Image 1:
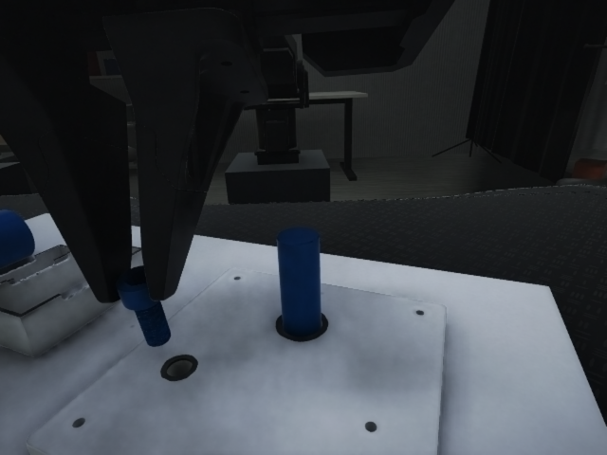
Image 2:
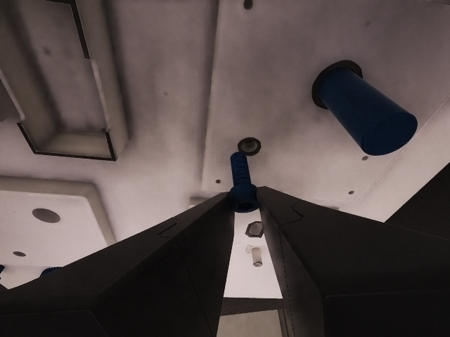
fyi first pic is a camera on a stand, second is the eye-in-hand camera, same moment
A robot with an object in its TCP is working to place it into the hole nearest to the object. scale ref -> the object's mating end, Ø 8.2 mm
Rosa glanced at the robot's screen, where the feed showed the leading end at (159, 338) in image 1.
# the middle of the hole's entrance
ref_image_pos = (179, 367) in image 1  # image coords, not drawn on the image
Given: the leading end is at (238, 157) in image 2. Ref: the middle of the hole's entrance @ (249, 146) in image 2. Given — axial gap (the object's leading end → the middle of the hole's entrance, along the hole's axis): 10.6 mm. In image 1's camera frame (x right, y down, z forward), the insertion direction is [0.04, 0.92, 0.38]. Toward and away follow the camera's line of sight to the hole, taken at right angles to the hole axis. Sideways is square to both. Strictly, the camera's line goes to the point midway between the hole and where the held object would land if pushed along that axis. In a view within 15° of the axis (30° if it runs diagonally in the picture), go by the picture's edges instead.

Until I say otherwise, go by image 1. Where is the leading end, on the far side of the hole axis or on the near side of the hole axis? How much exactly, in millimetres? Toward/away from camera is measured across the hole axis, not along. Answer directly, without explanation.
Far side, 5.5 mm

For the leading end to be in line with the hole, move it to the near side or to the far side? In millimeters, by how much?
Near side, 5.5 mm

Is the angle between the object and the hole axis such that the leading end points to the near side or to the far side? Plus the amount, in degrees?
Far side, 10 degrees

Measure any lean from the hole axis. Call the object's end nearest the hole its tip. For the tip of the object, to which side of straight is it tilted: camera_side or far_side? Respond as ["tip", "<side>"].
["tip", "far_side"]

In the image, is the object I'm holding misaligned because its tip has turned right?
Yes

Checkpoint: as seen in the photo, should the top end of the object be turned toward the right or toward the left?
right

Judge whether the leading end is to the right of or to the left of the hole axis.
Left

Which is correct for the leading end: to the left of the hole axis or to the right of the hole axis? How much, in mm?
Left, 4.4 mm

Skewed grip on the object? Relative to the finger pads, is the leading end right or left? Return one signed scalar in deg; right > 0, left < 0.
-3

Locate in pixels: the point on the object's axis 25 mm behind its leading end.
(140, 285)

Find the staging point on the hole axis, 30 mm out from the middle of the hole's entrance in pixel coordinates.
(164, 295)

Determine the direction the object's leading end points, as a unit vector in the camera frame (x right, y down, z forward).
[0.02, 0.84, 0.54]

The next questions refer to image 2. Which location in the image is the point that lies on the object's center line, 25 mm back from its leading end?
(244, 200)

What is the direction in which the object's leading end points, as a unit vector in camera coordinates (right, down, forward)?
[-0.08, -0.79, 0.61]

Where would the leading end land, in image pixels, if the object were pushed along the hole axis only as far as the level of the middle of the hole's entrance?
(236, 145)

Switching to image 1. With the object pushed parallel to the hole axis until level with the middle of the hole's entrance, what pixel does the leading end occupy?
(164, 361)

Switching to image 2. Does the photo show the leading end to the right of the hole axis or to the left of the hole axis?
Left

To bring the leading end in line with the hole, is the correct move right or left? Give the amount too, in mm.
Right, 6.6 mm
